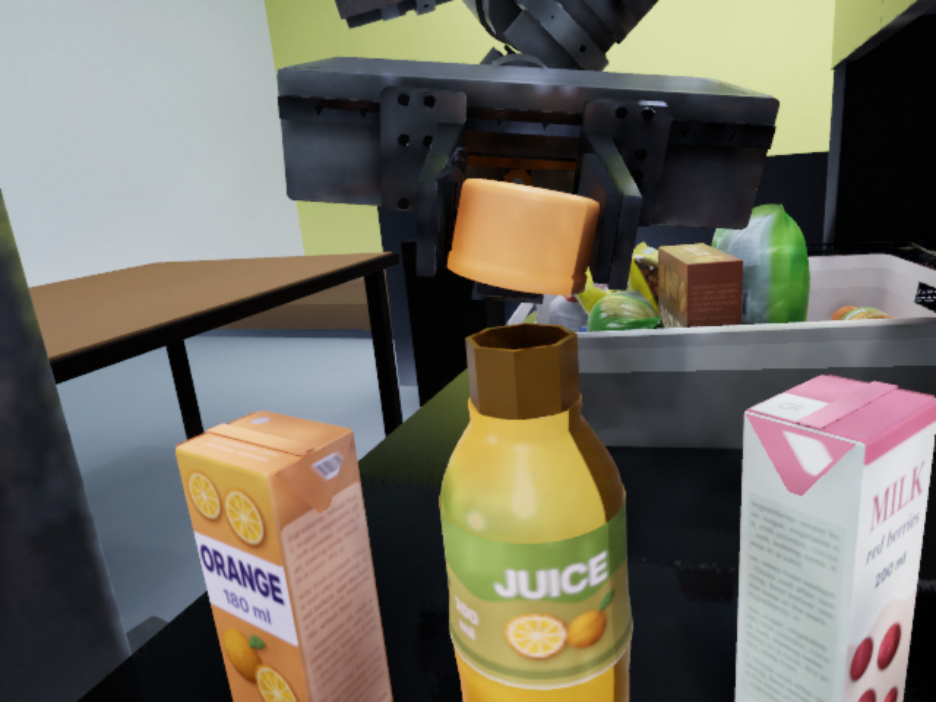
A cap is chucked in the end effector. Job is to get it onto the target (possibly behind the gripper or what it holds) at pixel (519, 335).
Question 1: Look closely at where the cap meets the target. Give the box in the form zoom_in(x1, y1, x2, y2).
zoom_in(410, 160, 650, 400)
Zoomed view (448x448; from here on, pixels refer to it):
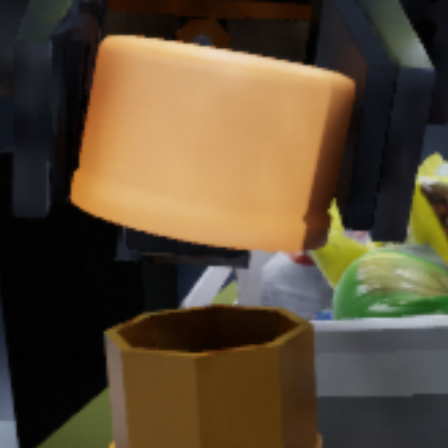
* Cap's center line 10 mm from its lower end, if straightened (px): (192, 132)
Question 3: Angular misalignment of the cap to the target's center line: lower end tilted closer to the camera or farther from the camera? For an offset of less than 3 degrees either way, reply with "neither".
neither
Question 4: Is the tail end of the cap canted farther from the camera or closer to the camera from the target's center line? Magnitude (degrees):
1 degree closer
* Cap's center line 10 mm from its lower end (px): (214, 134)
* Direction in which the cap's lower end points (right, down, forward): [-0.16, 0.94, 0.30]
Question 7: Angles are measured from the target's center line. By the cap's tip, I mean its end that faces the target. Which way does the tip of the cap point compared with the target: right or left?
Left
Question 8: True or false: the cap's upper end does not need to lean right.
true
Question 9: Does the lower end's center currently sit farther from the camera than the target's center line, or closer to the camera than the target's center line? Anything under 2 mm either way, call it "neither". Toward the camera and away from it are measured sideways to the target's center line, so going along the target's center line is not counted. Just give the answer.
neither
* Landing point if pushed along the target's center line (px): (206, 327)
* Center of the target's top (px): (206, 327)
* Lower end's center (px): (198, 217)
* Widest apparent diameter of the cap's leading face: 260 px
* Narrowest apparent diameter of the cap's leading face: 46 px
